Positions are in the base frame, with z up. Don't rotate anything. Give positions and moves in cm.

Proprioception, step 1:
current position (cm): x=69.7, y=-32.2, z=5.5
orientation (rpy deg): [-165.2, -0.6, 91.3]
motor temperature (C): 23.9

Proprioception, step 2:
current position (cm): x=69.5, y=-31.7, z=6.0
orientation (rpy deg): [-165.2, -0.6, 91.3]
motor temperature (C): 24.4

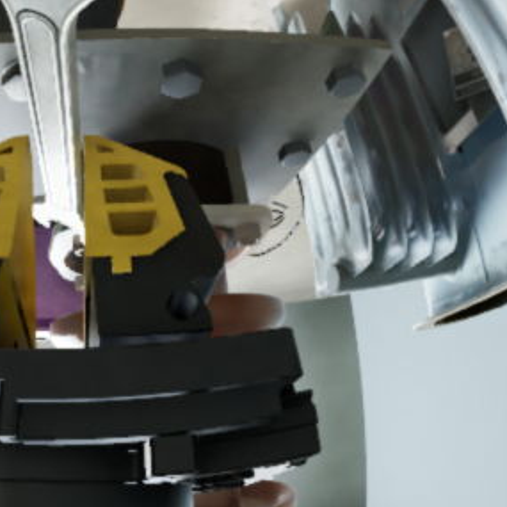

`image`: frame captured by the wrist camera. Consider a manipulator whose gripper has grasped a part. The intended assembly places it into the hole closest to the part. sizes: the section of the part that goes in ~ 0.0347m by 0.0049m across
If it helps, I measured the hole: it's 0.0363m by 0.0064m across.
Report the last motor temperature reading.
24.4 C

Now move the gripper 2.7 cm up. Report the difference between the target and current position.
x=0.0, y=0.0, z=2.7
